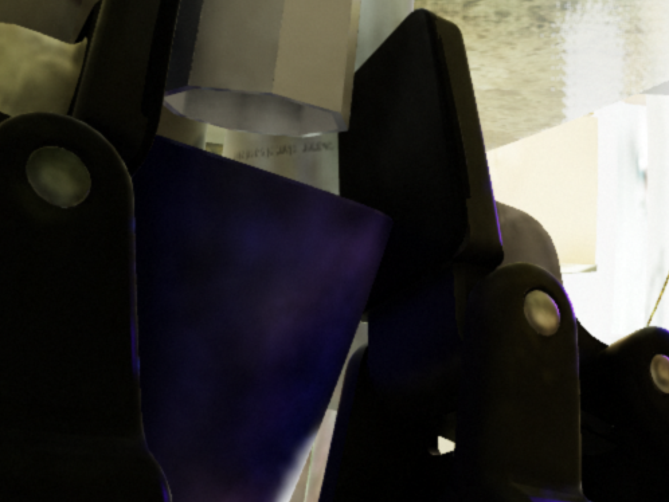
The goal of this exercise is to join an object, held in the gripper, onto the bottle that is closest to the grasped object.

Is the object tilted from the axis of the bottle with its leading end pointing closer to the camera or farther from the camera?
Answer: closer
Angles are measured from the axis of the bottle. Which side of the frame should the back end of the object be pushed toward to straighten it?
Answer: Right
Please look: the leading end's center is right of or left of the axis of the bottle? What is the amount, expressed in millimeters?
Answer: right, 0.5 mm
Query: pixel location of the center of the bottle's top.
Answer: (250, 114)
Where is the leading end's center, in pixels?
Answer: (246, 175)
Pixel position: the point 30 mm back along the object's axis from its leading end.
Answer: (161, 410)
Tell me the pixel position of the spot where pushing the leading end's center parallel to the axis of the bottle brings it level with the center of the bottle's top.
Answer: (254, 114)
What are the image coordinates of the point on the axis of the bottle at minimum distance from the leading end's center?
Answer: (242, 174)
